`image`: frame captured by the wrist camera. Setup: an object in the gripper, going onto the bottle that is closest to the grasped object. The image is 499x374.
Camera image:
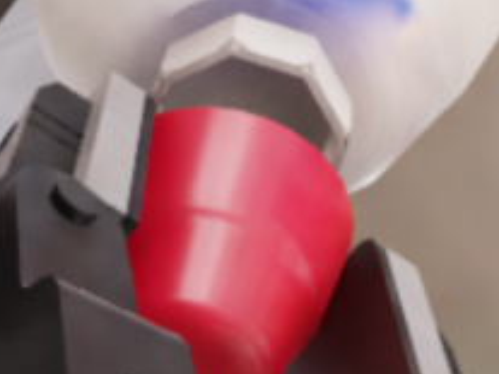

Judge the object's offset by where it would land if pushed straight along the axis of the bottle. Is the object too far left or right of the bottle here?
left
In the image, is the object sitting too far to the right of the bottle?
No
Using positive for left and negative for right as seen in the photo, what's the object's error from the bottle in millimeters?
+1.0 mm
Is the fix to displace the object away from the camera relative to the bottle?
No
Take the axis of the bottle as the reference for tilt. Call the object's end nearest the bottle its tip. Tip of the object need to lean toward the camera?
No
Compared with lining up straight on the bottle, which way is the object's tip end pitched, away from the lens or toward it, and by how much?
Toward the lens, 11°
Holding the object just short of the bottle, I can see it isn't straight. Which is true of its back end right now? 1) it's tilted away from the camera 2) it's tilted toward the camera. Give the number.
1
